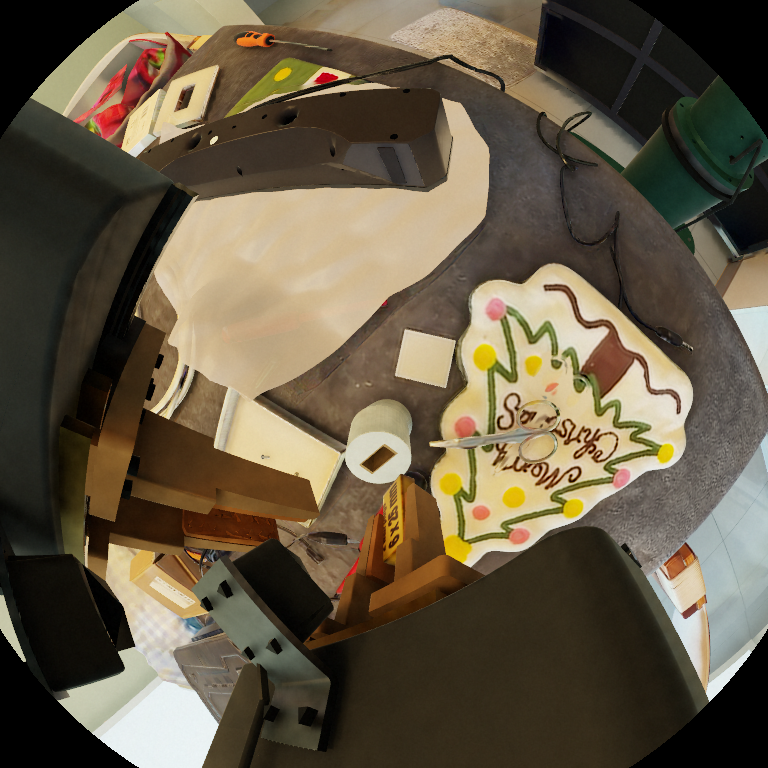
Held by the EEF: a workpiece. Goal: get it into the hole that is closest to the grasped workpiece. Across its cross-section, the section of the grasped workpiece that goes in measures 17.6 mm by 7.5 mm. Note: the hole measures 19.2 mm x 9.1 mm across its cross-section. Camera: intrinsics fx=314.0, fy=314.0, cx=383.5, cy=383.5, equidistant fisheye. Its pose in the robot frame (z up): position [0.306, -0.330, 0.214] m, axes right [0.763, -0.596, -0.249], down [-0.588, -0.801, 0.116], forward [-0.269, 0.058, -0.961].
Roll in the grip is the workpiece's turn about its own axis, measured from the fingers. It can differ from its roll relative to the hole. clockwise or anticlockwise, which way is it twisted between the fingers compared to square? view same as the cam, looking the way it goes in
anticlockwise
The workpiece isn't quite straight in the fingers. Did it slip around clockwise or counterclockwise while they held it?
It slipped around counterclockwise, 11.2 degrees.
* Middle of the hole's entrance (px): [378, 459]
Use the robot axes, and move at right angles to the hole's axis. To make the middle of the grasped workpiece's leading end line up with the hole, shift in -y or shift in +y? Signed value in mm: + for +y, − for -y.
+1
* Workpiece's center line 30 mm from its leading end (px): [399, 534]
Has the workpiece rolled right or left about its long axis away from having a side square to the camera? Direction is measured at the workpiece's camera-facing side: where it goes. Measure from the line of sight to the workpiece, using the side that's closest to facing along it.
Right
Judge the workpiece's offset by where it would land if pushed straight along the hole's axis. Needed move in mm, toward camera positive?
-8 mm
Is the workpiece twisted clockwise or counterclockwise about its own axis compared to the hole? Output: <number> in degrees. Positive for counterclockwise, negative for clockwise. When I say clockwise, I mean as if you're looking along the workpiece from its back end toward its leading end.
+14.3
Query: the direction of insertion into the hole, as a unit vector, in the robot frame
[0.00, 0.36, -0.93]
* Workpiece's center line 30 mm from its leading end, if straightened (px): [399, 533]
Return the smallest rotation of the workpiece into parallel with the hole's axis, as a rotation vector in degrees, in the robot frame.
[0, 0, 0]
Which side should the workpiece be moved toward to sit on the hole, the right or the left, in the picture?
left
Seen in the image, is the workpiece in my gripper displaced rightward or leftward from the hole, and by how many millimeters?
Rightward, 11 mm
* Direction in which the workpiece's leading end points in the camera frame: [0.02, -0.40, 0.91]
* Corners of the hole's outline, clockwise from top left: [361, 464], [383, 445], [395, 454], [372, 472]
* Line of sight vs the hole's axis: 37.3°
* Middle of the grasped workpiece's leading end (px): [398, 486]
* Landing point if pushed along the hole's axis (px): [396, 447]
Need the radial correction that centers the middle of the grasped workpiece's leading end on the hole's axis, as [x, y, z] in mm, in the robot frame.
[-13.6, 0.5, 0.2]
